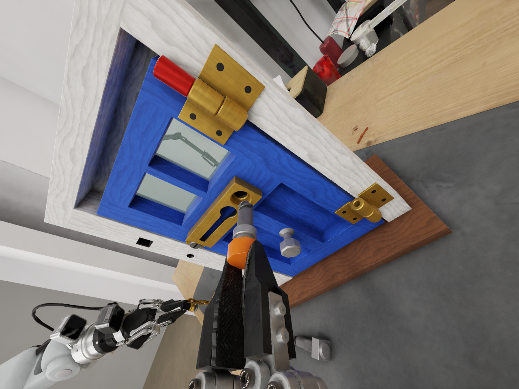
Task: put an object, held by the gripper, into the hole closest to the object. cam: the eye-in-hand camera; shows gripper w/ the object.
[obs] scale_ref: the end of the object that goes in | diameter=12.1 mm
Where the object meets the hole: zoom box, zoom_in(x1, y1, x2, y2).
zoom_in(190, 150, 300, 260)
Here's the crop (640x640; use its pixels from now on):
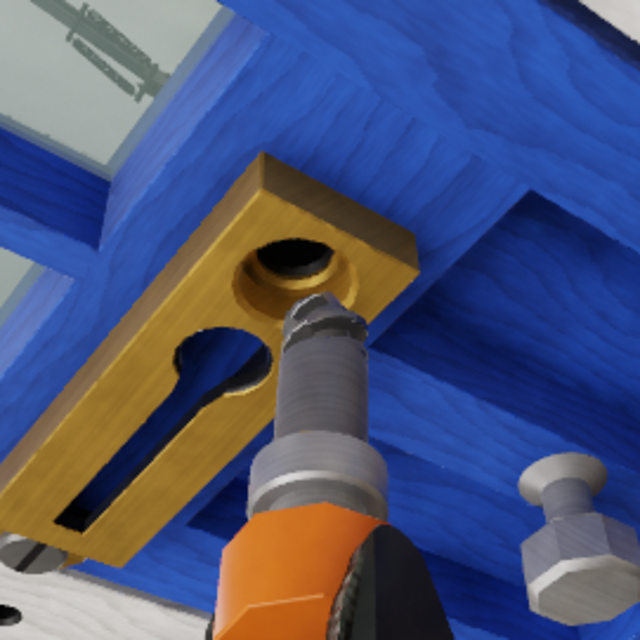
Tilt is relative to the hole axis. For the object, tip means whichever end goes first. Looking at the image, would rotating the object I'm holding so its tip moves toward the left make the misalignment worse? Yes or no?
No
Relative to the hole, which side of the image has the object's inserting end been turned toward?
Right
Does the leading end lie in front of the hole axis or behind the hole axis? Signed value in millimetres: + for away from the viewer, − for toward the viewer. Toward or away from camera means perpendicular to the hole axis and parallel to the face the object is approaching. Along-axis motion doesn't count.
-9
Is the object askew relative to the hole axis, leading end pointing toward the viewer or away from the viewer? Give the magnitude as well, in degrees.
1° toward
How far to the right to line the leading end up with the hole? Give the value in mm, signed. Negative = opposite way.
-5
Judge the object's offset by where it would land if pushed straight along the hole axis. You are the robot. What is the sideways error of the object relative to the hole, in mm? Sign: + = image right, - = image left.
+5 mm
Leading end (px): (326, 295)
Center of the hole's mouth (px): (295, 284)
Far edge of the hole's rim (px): (297, 324)
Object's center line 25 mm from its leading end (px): (321, 431)
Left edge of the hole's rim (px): (237, 285)
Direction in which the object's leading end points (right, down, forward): [-0.02, -0.68, 0.74]
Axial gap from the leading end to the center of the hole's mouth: 12 mm
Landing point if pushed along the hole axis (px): (324, 240)
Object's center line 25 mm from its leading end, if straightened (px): (332, 429)
